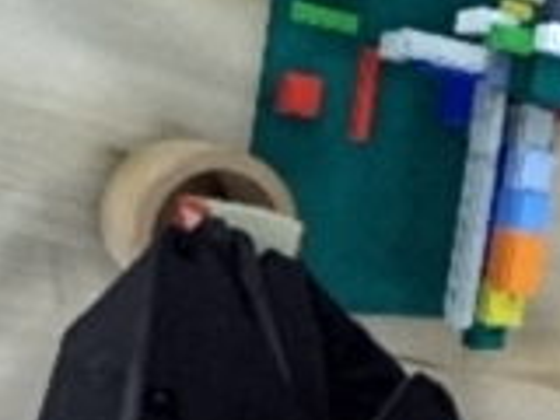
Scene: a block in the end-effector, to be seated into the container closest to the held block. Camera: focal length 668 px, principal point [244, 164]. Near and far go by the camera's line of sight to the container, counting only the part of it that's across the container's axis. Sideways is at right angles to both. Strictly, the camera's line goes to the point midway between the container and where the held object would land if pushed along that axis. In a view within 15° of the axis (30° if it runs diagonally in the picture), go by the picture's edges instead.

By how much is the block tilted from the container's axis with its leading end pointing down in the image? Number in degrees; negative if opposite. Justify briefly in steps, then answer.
Leading end at [214, 245]
10 mm back along its center line: [225, 251]
If it were straight, that would be at [225, 251]
The difference has a component of 0.0 px up in the image
At about 3.25 px/mm, that's 0.0 / 3.25 = 0.0 mm
Its rear end leans asin(0.0 / 10) = 0° that way
=> 0
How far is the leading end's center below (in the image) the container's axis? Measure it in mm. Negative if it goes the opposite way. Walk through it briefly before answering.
Leading end at [214, 245], container at [218, 237]
Gap along the axis ≈ 1.6 mm
Pushed straight in, it lands at [213, 244]
Its miss has a component of 9.0 px down in the image
Scale that way ≈ 3.08 px/mm
Offset = 9.0 / 3.08 = 2.9 mm
=> 2.9
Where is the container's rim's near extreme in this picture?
[161, 205]
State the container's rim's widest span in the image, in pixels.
136 px
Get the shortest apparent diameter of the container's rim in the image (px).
125 px
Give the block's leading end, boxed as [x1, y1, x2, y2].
[161, 193, 265, 294]
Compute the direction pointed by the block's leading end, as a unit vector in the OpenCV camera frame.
[-0.37, -0.08, 0.93]
